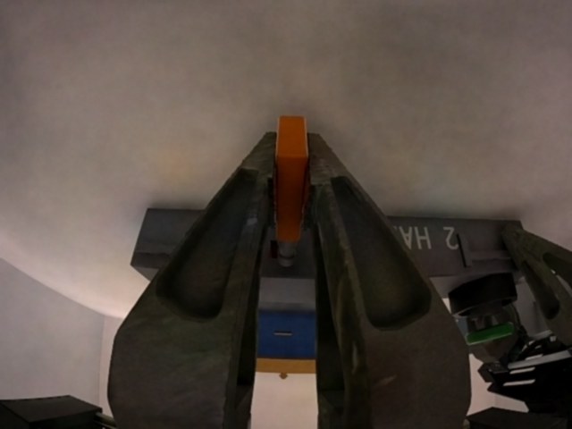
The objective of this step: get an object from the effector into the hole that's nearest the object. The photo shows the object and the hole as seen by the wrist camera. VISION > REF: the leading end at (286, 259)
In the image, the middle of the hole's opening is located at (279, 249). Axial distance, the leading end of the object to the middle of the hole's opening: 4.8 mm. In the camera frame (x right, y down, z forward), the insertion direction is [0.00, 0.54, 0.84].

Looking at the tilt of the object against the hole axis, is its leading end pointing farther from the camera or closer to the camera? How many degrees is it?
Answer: closer, 7°
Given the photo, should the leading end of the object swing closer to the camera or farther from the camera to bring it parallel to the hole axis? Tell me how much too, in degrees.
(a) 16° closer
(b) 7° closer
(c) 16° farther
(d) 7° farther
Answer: d
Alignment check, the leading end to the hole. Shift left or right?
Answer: left
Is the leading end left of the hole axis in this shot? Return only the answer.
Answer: no
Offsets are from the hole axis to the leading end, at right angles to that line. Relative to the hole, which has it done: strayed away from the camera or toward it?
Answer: toward
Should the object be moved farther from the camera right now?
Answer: Yes
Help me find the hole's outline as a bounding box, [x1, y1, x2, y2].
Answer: [268, 240, 289, 258]
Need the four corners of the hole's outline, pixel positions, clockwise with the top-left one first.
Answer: (269, 240), (289, 241), (288, 258), (268, 258)
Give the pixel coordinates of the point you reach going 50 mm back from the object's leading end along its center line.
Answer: (290, 176)
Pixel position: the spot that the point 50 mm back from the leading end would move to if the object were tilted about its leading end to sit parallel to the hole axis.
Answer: (286, 190)
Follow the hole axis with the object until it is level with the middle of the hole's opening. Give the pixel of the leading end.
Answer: (286, 263)
